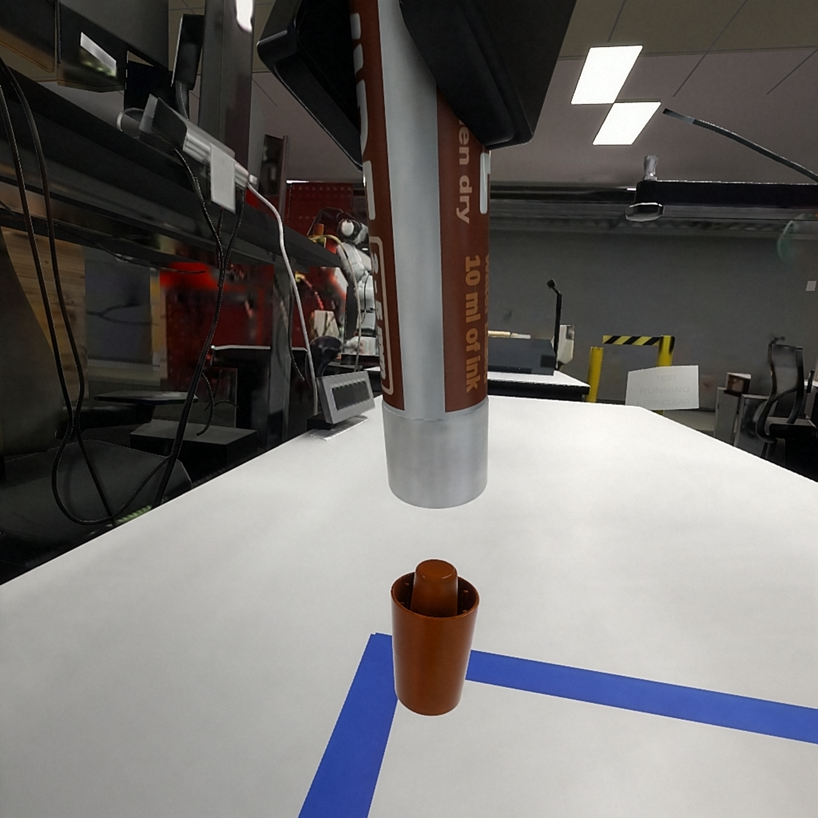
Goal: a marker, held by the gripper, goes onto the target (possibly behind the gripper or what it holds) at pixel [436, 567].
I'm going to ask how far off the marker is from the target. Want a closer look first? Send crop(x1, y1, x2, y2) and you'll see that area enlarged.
crop(90, 210, 590, 710)
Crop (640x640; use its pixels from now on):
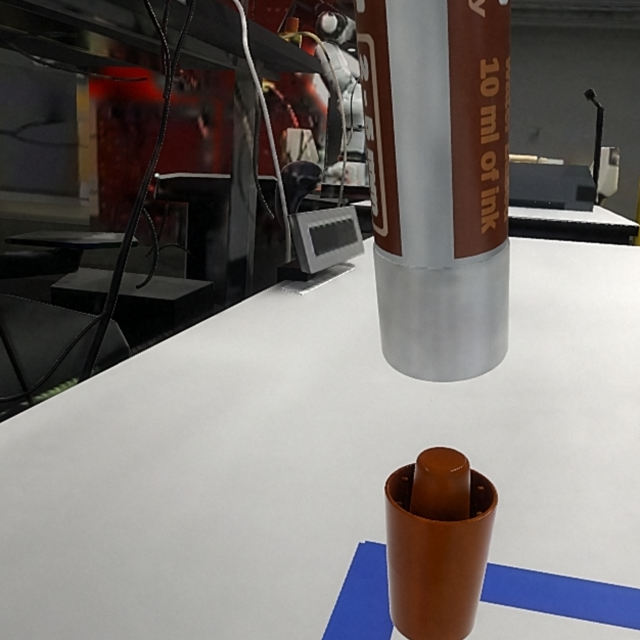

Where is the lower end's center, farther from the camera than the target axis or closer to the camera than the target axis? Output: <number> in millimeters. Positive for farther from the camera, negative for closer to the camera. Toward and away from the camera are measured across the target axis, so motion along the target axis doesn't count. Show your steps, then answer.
Lower end at (444, 345), target at (443, 457)
Gap along the axis ≈ 21.9 mm
Pushed straight on, it lands at (434, 488)
Its miss has a component of 31.5 px closer to the camera
Scale that way ≈ 3.33 px/mm
Offset = 31.5 / 3.33 = 9.5 mm
Final answer: -9.5

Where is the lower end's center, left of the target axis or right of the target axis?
left

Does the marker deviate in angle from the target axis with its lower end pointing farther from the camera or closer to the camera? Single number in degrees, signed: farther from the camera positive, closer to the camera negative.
15

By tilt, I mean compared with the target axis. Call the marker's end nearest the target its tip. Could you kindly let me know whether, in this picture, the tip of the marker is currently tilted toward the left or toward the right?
The tip is tilted toward the right.

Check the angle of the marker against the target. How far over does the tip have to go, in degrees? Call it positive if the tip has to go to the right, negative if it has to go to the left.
-5°
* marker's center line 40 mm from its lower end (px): (433, 47)
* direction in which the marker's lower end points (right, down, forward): [0.06, 0.92, 0.40]
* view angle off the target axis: 62 deg
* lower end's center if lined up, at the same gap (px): (452, 328)
